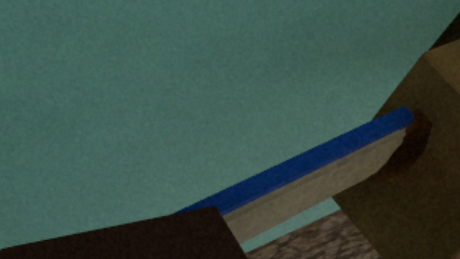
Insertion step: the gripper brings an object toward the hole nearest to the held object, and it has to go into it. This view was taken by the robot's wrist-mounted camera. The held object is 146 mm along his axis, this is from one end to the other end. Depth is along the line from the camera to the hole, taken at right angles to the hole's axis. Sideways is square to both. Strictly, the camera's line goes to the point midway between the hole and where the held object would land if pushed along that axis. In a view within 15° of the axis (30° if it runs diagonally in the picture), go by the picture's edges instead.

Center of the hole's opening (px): (400, 146)
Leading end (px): (392, 137)
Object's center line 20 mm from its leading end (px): (305, 179)
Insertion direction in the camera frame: [0.74, -0.19, 0.65]
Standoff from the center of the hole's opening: 0.8 mm
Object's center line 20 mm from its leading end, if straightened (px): (303, 176)
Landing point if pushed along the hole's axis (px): (395, 135)
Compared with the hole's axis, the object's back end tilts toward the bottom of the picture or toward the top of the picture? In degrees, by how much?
1 deg down
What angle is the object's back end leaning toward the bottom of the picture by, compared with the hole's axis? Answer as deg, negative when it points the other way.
1
